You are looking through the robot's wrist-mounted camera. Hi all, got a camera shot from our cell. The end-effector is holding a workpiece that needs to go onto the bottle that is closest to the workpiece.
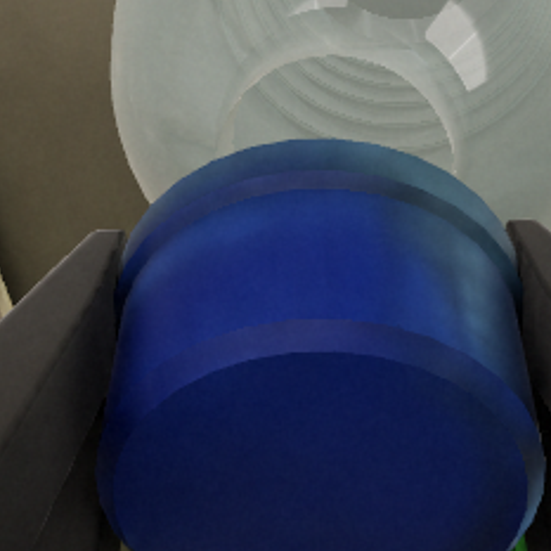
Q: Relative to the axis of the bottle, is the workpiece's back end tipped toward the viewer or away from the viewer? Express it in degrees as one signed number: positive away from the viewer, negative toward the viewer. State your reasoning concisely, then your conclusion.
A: If it were straight, the workpiece would be seen about 23° from end-on
It's seen about 45° from end-on
Its back end leans 45 - 23 = 22° away from the viewer, so its leading end points toward the viewer
Final answer: 22

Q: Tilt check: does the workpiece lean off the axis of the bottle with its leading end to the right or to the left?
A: Left

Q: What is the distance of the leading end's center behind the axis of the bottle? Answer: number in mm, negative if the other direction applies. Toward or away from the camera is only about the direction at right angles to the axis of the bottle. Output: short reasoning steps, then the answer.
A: Leading end at (319, 300), bottle at (334, 174)
Gap along the axis ≈ 24.9 mm
Pushed straight on, it lands at (340, 210)
Its miss has a component of 32.8 px away from the viewer
Scale that way ≈ 9.03 px/mm
Offset = 32.8 / 9.03 = 3.6 mm
Final answer: 3.6
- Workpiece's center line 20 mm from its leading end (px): (320, 500)
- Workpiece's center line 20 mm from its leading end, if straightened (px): (292, 408)
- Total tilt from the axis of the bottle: 24°
